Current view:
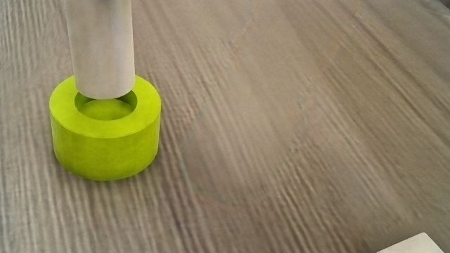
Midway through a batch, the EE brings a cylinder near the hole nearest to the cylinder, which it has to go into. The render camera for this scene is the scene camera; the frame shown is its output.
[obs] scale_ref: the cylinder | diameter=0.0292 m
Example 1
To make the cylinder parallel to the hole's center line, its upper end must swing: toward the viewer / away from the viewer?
Toward
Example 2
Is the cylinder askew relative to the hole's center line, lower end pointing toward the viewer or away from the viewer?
Toward
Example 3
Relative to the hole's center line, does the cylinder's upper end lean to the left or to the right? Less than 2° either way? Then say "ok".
Left
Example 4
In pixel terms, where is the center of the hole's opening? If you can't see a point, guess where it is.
(106, 100)
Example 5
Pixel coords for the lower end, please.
(105, 83)
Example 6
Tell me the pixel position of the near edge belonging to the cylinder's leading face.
(105, 100)
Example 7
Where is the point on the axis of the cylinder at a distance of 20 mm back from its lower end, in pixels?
(102, 48)
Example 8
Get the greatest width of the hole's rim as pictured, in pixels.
63 px
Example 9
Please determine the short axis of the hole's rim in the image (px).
39 px
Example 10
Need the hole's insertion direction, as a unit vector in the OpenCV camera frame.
[-0.13, 0.75, 0.65]
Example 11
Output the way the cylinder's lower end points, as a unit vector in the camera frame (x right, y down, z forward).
[-0.06, 0.79, 0.62]
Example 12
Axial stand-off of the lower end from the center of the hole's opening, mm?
11.2 mm
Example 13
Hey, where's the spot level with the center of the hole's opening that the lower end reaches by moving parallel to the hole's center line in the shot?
(105, 100)
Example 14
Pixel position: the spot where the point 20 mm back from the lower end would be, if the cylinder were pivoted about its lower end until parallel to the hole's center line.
(105, 49)
